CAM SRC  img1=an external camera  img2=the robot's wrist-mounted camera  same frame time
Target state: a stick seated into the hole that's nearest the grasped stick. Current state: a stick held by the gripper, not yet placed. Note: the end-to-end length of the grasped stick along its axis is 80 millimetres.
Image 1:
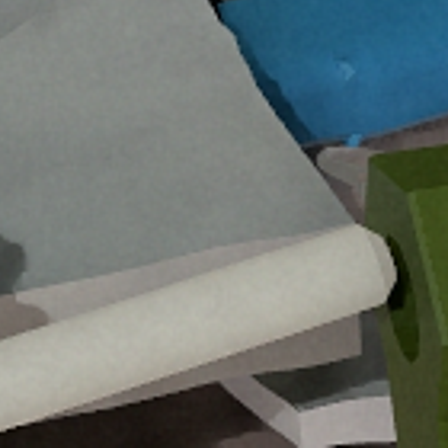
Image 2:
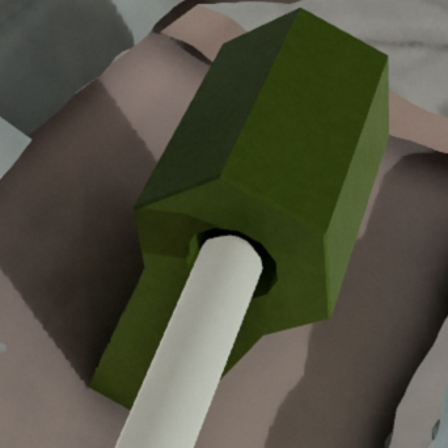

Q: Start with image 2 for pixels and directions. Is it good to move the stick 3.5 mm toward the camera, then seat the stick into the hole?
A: No. That move goes the wrong way. Swing the stick's tail end 9° toward the camera, pivoting on its leading end. Move the stick 3.5 mm away from the camera. Then slide it straight in.
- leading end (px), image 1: x=387, y=258
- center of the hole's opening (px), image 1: x=400, y=299
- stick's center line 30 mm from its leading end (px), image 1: x=52, y=368
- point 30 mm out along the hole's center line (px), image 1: x=51, y=351
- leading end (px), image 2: x=236, y=247
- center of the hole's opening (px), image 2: x=231, y=264
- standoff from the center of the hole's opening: 0.6 mm
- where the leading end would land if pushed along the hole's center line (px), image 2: x=237, y=243
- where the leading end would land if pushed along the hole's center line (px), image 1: x=393, y=257
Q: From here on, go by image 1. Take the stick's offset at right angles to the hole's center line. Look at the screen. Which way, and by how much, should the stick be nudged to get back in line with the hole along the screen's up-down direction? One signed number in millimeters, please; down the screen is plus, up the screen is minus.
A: +3.5 mm
